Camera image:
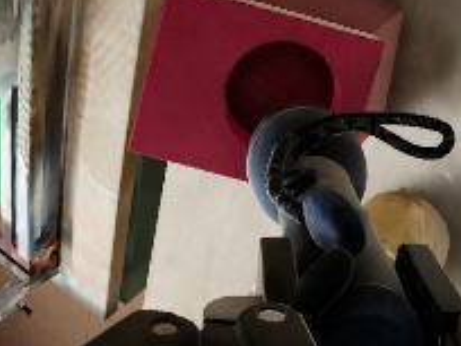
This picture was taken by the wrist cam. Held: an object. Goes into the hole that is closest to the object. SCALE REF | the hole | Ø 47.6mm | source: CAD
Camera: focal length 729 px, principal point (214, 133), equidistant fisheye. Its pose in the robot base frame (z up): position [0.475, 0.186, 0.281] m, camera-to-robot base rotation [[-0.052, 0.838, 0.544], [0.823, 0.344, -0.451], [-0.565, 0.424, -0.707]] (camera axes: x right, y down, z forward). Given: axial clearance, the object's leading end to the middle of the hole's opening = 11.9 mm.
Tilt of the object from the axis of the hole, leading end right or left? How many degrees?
0°

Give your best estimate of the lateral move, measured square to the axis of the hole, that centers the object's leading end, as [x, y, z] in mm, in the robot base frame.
[-17.6, -10.5, -0.6]

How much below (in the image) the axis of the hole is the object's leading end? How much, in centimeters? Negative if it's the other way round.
1.91

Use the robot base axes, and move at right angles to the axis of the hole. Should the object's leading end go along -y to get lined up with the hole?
Yes

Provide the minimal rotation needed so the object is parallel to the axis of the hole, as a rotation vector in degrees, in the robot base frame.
[0, 0, 0]

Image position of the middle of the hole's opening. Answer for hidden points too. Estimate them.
(282, 100)

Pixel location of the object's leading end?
(302, 154)

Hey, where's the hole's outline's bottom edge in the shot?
(281, 158)

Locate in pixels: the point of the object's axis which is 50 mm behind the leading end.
(315, 195)

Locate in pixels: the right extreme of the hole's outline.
(342, 100)

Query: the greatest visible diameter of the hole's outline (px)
119 px

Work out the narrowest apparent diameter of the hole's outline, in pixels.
117 px

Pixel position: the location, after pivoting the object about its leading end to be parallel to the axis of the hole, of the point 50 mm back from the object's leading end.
(315, 196)

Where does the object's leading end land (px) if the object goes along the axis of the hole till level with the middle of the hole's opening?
(300, 146)

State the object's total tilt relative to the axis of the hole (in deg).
0°
